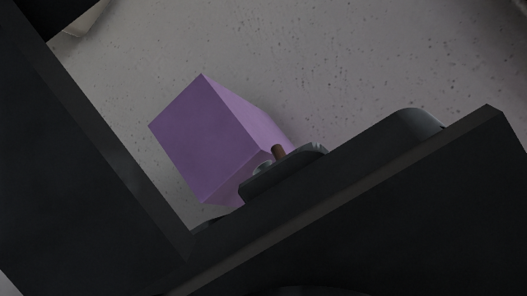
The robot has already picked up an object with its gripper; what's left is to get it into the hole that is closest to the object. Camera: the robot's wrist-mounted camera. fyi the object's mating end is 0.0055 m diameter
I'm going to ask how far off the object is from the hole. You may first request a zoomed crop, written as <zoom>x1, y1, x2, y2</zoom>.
<zoom>220, 70, 350, 200</zoom>
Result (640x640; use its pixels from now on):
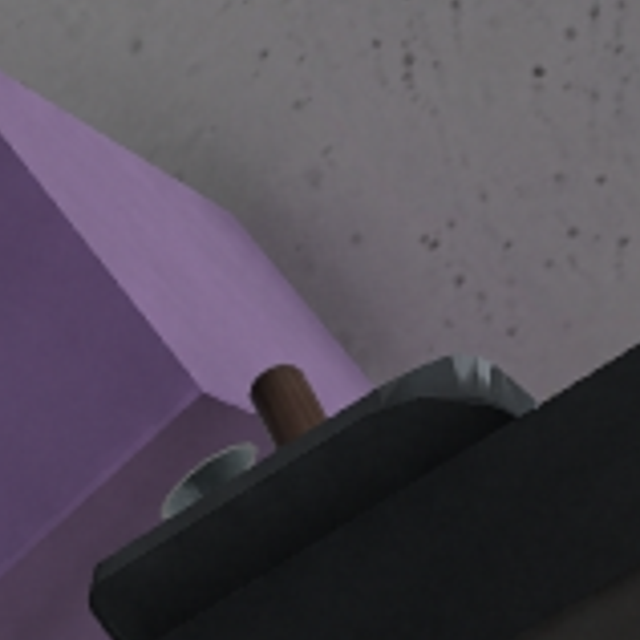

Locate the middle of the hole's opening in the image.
(209, 482)

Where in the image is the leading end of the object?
(272, 377)

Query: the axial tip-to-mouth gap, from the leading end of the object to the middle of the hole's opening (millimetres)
2.1

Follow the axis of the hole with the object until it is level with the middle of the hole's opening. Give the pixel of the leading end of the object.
(257, 358)

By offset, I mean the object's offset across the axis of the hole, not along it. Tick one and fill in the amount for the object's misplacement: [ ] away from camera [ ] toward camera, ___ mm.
Toward camera, 16.1 mm

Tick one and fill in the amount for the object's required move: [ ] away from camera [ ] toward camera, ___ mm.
Away from camera, 16.1 mm

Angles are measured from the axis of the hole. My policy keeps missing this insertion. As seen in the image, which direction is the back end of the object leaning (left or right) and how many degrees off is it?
Left, 10 degrees

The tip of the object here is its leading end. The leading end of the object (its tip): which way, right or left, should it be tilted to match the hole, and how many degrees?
Left, 10°
